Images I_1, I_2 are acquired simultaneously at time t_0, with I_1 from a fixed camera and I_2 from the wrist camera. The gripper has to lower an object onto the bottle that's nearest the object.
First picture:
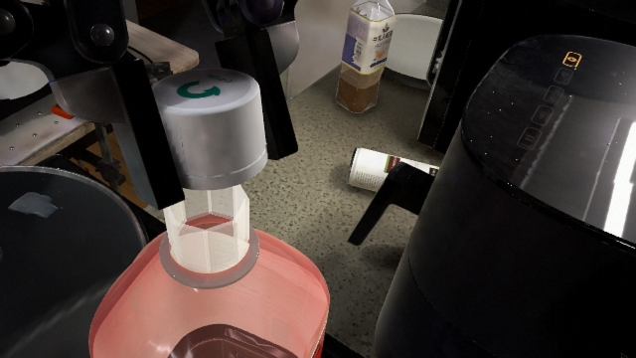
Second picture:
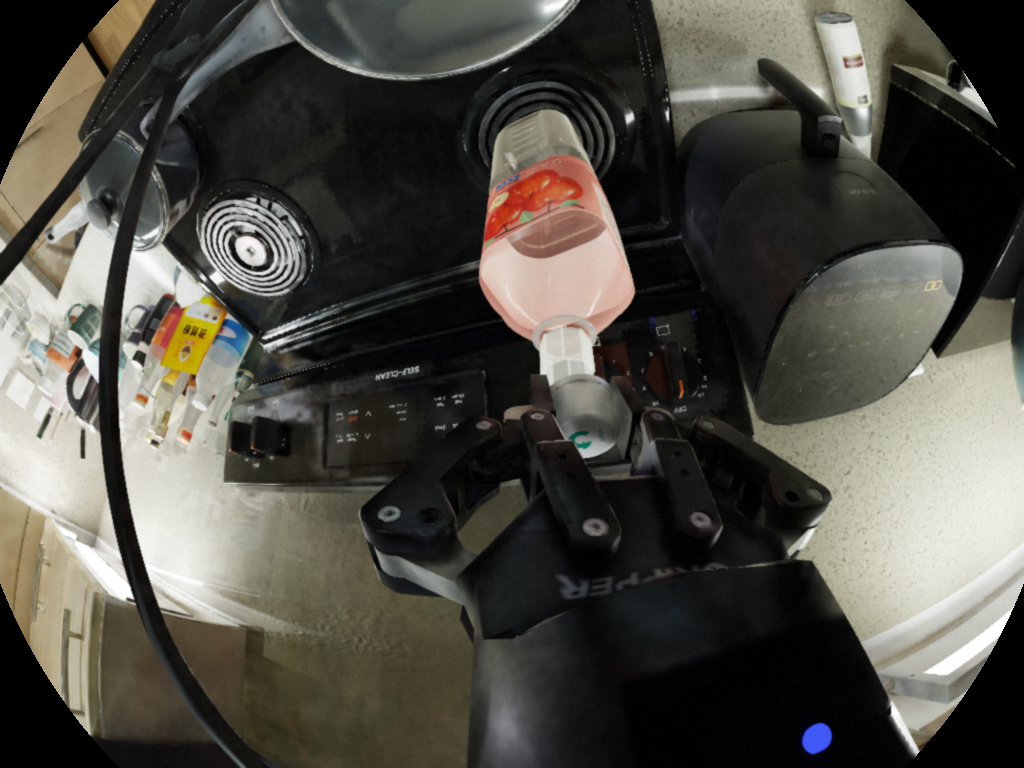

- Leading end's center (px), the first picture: (214, 160)
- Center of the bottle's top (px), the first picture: (205, 200)
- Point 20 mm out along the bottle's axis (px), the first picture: (202, 151)
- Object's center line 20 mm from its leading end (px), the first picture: (204, 97)
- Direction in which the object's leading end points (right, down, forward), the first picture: [0.01, 0.83, 0.56]
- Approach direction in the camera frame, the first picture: [-0.11, 0.71, 0.69]
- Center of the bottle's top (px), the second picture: (567, 374)
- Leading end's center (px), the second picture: (578, 398)
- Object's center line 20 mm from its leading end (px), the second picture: (584, 432)
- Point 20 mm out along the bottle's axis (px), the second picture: (570, 411)
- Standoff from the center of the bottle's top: 13.8 mm
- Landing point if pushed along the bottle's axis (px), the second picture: (576, 373)
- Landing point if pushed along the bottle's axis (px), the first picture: (215, 192)
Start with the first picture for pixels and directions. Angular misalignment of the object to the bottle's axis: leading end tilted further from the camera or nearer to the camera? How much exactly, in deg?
Nearer, 11.2°
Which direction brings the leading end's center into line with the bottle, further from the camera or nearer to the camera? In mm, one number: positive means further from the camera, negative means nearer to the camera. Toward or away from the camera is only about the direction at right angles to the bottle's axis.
-2.9
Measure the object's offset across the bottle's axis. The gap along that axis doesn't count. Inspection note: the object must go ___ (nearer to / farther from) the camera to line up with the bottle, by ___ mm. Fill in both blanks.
Nearer to, 2.9 mm
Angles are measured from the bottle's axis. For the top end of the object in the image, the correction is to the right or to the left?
right
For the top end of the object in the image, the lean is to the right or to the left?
left
